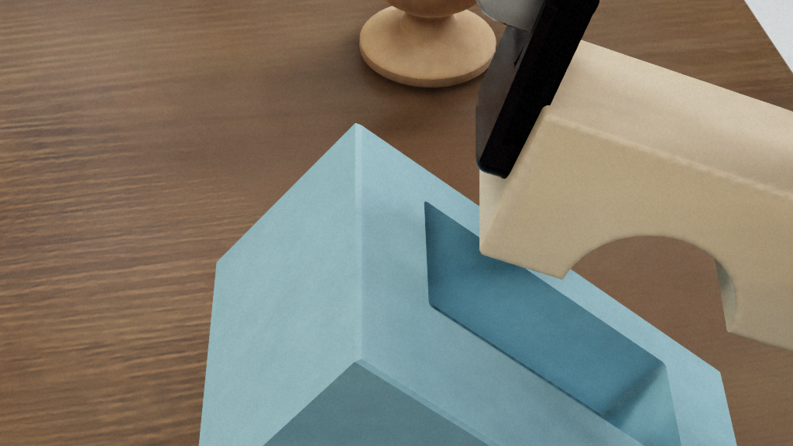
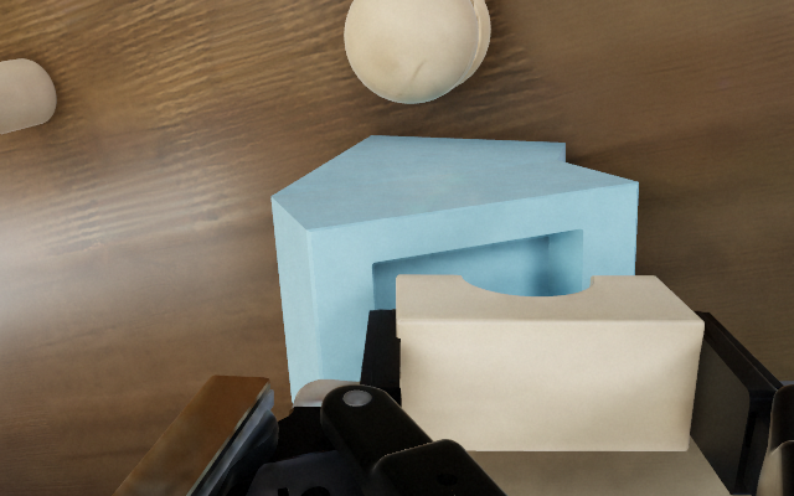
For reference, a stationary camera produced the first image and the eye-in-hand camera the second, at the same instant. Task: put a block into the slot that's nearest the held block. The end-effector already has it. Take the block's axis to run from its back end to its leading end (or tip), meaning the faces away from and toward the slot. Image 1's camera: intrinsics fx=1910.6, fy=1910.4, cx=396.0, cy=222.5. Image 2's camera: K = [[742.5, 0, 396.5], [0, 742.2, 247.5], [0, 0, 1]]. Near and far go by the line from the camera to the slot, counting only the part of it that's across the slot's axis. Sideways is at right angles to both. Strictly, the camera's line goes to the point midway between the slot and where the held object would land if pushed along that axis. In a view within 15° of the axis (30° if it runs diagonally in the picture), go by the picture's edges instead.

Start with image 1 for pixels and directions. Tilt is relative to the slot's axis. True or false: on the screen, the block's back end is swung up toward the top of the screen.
True

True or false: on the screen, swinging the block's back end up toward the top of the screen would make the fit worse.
True

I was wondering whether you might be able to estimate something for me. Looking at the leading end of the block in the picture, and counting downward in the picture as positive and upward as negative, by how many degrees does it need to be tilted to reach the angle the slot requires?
-17°

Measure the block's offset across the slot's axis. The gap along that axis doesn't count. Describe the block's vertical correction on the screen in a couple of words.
Move it down

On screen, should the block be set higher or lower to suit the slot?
lower

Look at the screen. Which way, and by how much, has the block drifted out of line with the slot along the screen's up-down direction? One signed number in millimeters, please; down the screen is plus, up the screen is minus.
-1 mm

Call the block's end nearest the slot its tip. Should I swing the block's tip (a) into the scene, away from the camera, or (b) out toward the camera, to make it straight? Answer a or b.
b

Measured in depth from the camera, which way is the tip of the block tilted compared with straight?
Away from the camera

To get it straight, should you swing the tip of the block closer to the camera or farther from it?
closer

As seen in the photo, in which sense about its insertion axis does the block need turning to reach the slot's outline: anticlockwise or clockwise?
anticlockwise

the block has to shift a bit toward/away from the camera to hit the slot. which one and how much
away, 1 mm

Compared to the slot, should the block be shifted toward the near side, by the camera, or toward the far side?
Toward the far side, 1 mm.

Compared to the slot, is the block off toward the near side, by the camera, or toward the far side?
Toward the near side, 1 mm.
